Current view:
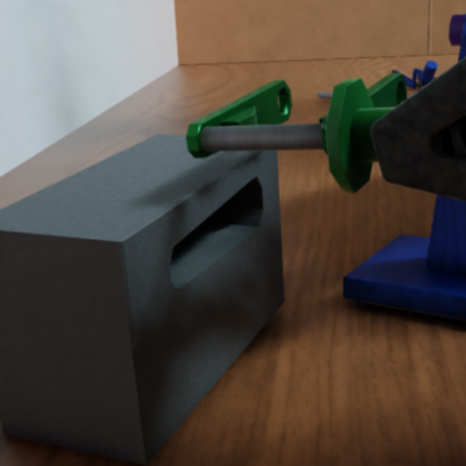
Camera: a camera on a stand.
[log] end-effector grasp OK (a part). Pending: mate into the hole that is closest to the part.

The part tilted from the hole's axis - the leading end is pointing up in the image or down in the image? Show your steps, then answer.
Leading end at [238, 118]
30 mm back along its center line: [327, 115]
If it were straight, that would be at [329, 120]
The difference has a component of 4.7 px up in the image
At about 3.34 px/mm, that's 4.7 / 3.34 = 1.4 mm
Its back end leans asin(1.4 / 30) = 3° that way, so its leading end points down in the image
So: down
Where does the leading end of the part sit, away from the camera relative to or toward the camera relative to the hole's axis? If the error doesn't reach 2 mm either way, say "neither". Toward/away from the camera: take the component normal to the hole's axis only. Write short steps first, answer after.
Leading end at [238, 118], hole at [222, 231]
Gap along the axis ≈ 4.2 mm
Pushed straight in, it lands at [226, 118]
Its miss has a component of 1.4 px toward the camera
Scale that way ≈ 1.28 px/mm
Offset = 1.4 / 1.28 = 1.1 mm
So: neither
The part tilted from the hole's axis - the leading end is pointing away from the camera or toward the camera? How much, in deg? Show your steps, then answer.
Leading end at [238, 118]
30 mm back along its center line: [327, 115]
If it were straight, that would be at [329, 120]
The difference has a component of 2.4 px toward the camera
At about 1.01 px/mm, that's 2.4 / 1.01 = 2.4 mm
Its back end leans asin(2.4 / 30) = 5° that way, so its leading end points away from the camera
So: away, 5°
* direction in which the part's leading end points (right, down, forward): [-0.88, -0.03, 0.47]
